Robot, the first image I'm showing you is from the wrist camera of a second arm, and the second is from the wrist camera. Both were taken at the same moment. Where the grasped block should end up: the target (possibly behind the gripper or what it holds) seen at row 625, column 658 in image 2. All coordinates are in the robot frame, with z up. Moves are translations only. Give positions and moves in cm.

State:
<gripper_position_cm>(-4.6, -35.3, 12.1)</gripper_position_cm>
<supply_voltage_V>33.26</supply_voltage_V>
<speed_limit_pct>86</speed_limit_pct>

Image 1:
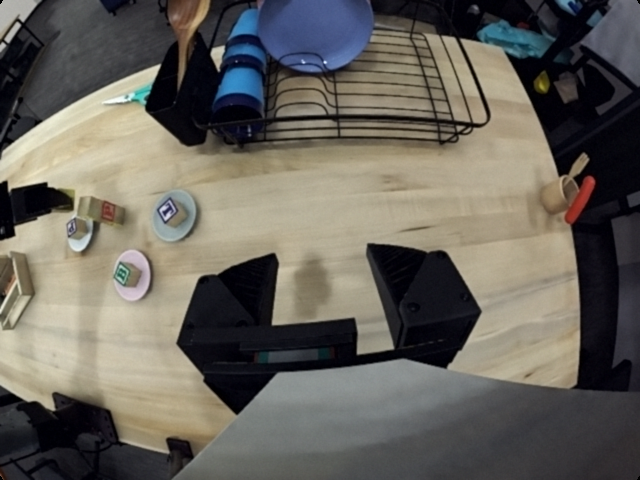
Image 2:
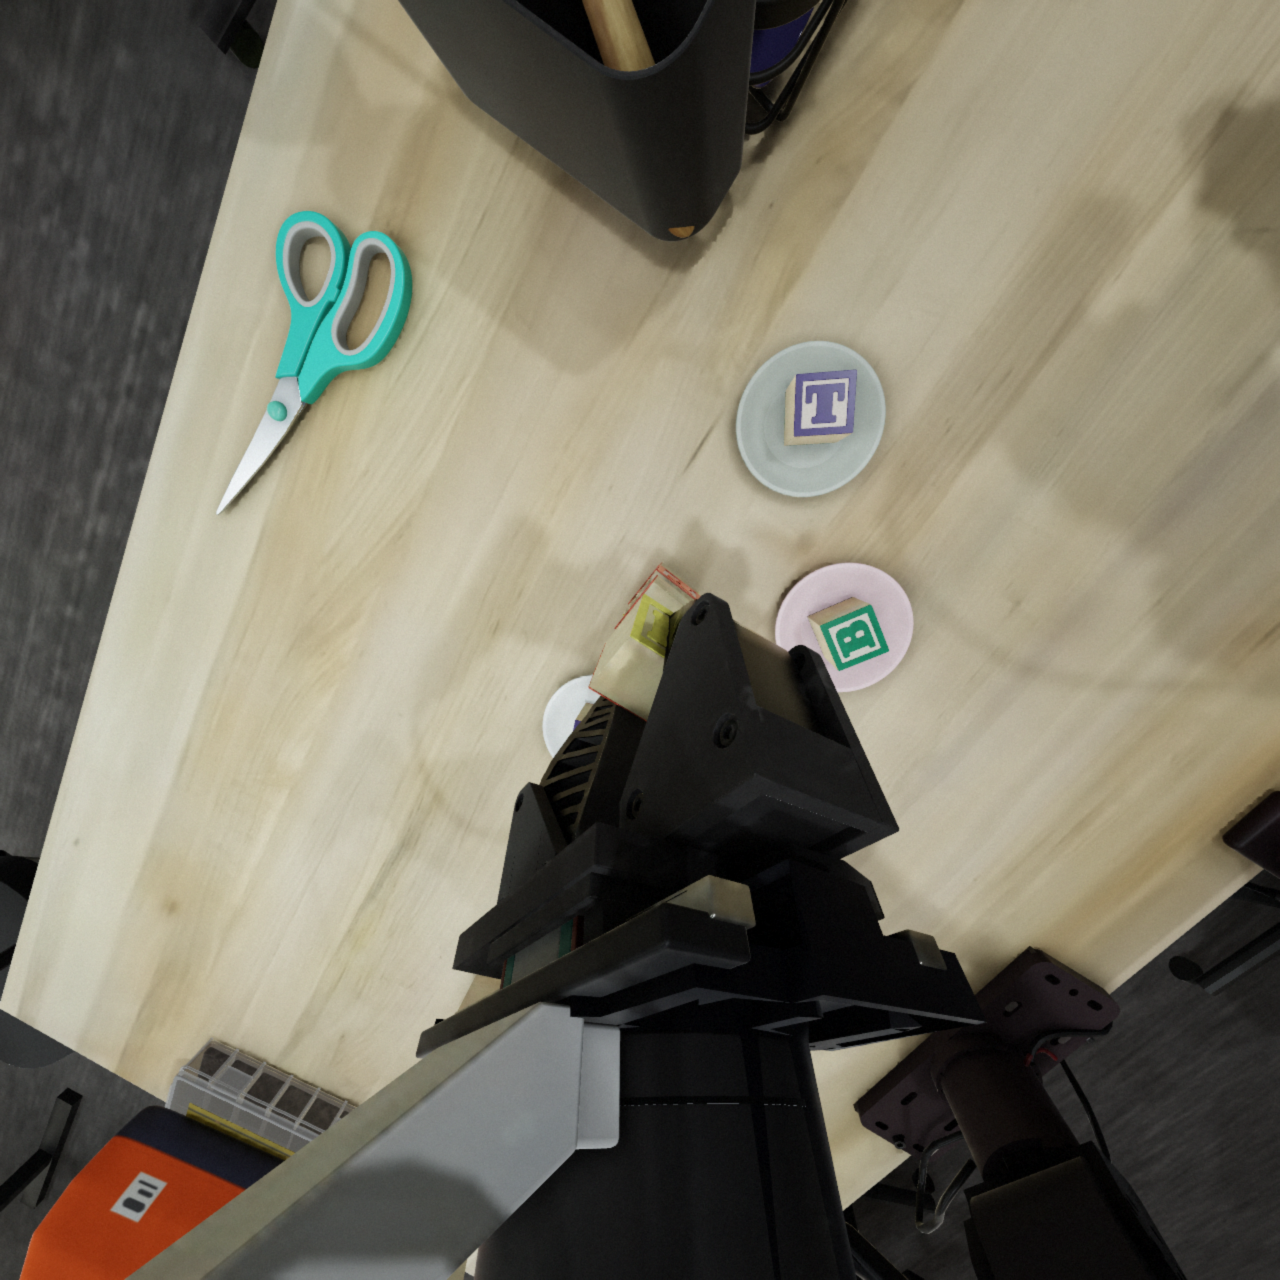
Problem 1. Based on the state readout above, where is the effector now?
(-4.6, -35.3, 12.1)
